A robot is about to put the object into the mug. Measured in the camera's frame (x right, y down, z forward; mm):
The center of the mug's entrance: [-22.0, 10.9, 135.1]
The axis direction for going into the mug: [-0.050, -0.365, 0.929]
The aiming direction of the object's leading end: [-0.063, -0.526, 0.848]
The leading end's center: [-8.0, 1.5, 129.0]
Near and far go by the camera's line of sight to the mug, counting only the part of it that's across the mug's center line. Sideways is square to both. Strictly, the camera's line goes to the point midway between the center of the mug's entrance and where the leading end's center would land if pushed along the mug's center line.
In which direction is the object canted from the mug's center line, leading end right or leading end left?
Left
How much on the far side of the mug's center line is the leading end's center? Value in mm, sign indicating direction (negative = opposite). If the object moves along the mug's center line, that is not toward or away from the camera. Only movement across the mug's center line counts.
-13.1
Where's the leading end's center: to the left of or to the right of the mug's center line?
Right
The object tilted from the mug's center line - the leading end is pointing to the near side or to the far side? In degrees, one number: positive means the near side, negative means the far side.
10
